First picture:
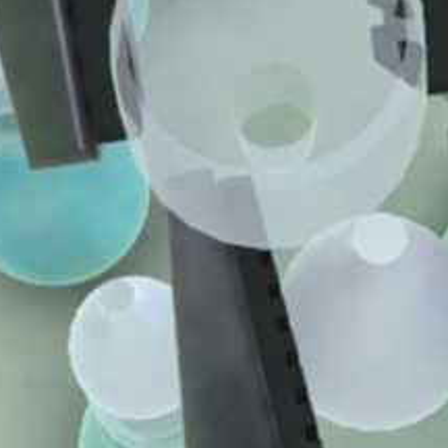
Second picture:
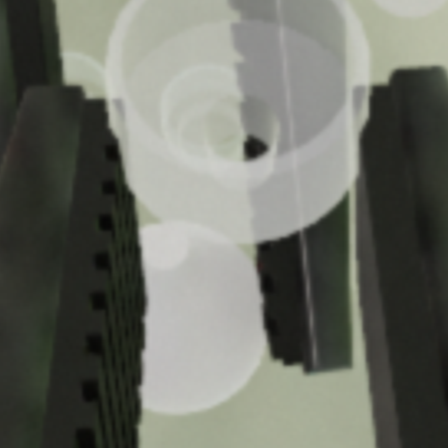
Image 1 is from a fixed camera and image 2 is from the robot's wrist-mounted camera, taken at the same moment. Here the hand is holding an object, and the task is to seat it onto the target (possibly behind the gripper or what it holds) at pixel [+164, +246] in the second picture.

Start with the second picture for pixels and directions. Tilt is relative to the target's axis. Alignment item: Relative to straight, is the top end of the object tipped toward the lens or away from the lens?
The top end is tipped 4° away from the lens.

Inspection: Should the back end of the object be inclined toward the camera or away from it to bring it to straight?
The back end should be inclined 4° toward the camera.

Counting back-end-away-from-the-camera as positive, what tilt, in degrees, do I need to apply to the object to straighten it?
-4 degrees

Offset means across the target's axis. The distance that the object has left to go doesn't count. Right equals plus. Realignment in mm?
-7.5 mm

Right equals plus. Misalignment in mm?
7.5 mm

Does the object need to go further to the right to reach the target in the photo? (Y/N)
N
